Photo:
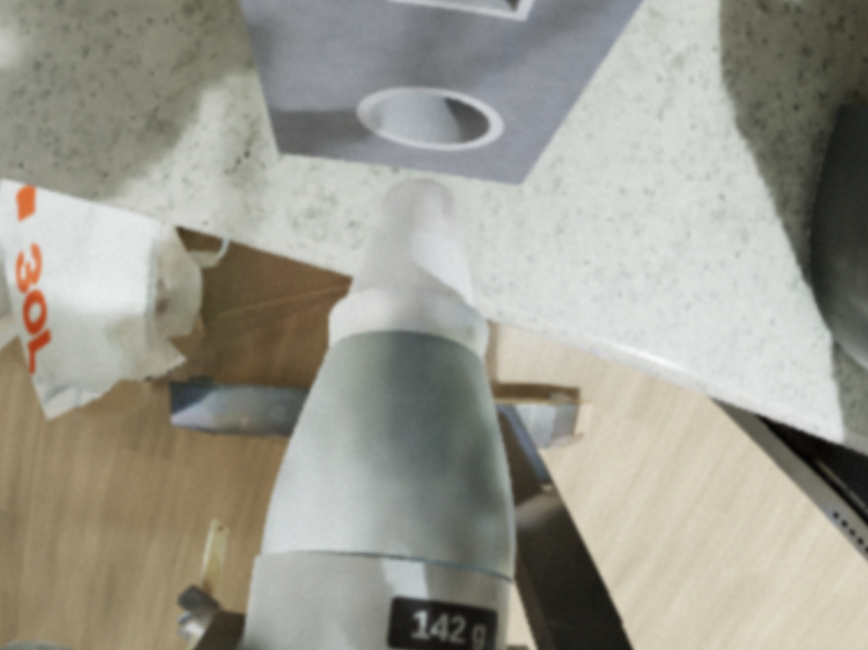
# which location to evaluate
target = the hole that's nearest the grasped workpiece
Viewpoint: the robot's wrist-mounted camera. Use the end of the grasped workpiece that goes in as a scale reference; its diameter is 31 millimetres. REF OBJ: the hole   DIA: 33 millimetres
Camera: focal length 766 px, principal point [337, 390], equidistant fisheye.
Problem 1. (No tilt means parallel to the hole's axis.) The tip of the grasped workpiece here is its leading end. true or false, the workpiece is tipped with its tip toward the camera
false
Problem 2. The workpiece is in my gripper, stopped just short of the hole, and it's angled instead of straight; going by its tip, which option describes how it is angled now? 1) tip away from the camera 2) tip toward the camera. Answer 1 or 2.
1
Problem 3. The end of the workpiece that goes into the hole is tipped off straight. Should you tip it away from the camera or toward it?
toward
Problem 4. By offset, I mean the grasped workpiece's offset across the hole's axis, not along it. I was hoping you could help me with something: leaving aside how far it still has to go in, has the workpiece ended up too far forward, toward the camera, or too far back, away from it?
forward
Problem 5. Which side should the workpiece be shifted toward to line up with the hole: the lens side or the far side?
the far side
